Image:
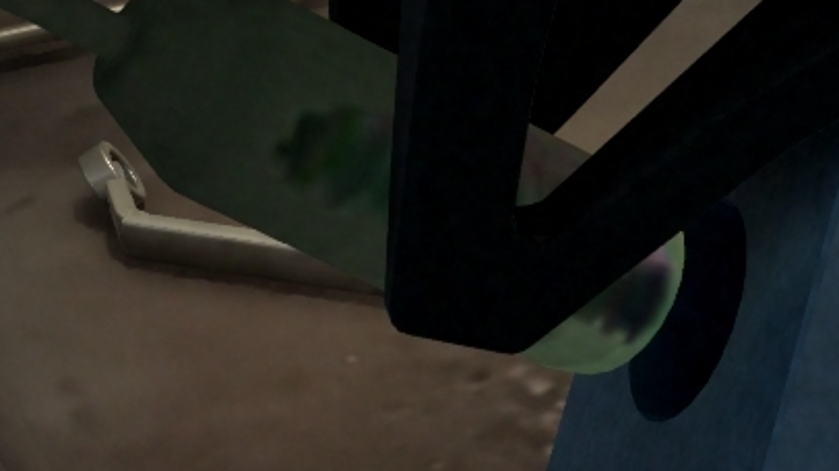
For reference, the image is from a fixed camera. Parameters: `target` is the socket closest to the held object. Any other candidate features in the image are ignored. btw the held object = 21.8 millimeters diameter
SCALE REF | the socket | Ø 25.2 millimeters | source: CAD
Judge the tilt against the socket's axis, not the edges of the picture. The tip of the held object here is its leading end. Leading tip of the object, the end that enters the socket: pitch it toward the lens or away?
Toward the lens
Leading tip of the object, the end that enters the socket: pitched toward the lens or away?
Away
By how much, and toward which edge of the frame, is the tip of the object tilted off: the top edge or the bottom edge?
6.3° toward the bottom edge
